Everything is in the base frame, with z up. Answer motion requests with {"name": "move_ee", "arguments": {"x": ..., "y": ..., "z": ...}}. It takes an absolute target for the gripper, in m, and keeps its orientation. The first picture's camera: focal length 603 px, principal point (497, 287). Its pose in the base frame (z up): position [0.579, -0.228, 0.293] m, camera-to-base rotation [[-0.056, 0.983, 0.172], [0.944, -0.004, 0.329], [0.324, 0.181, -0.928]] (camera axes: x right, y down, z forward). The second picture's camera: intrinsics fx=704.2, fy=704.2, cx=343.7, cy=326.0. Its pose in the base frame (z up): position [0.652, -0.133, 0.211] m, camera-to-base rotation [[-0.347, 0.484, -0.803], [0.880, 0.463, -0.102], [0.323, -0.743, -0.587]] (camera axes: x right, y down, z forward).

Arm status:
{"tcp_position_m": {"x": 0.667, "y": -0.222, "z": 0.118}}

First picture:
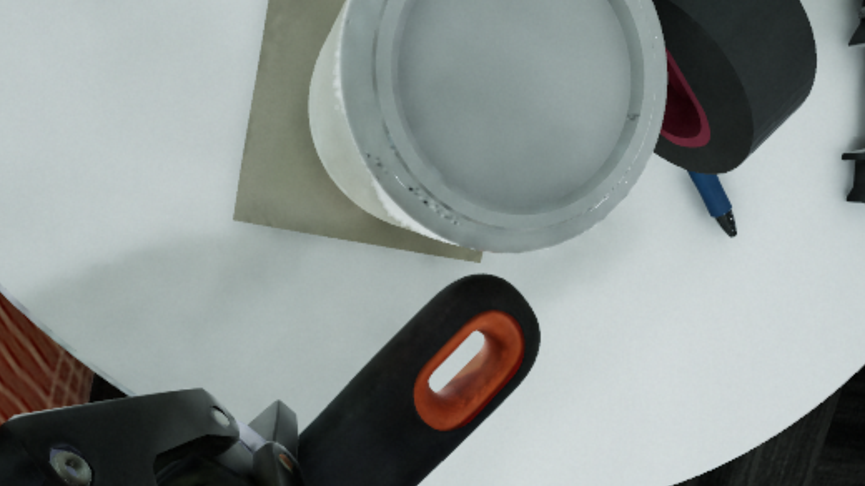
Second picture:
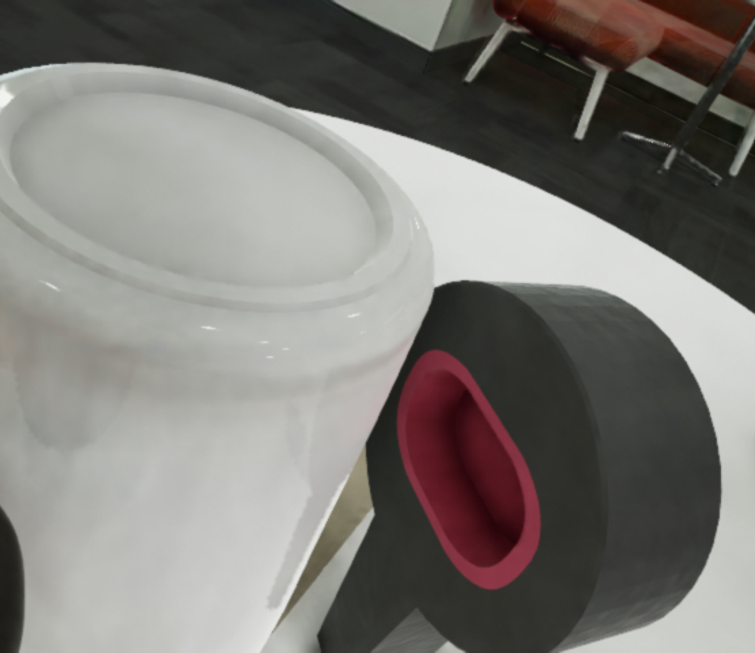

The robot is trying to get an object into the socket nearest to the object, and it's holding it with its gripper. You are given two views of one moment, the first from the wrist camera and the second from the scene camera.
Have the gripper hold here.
{"name": "move_ee", "arguments": {"x": 0.667, "y": -0.222, "z": 0.118}}
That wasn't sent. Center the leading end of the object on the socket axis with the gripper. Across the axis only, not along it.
{"name": "move_ee", "arguments": {"x": 0.655, "y": -0.234, "z": 0.111}}
